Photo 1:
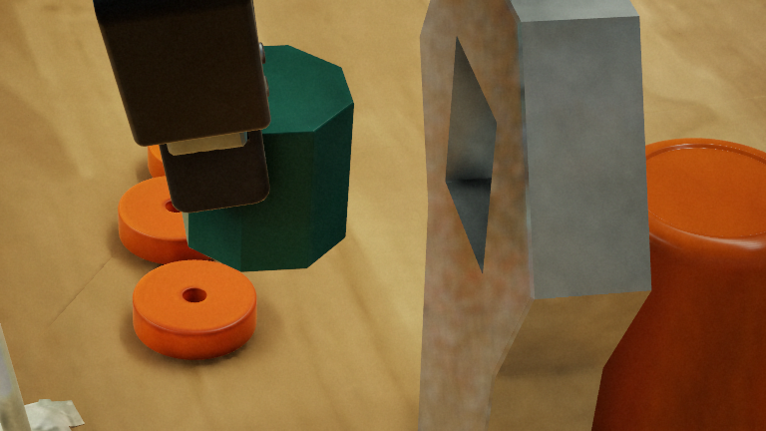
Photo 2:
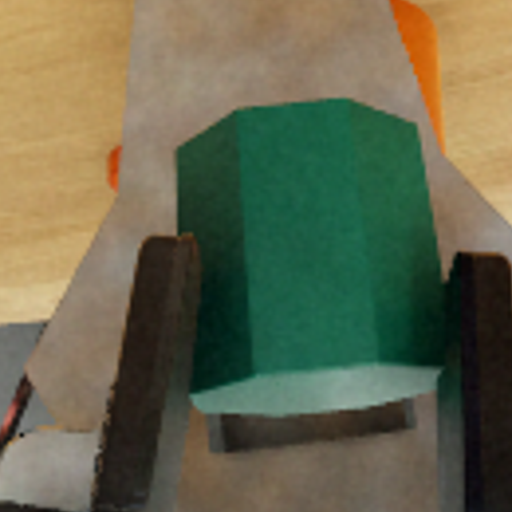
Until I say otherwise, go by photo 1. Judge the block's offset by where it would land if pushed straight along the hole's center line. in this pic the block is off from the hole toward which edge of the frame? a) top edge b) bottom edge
a
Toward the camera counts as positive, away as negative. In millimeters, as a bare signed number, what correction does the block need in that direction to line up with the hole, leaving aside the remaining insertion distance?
3
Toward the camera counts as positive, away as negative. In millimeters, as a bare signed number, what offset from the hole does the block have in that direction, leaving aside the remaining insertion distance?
-3
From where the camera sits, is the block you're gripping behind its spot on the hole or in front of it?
Behind
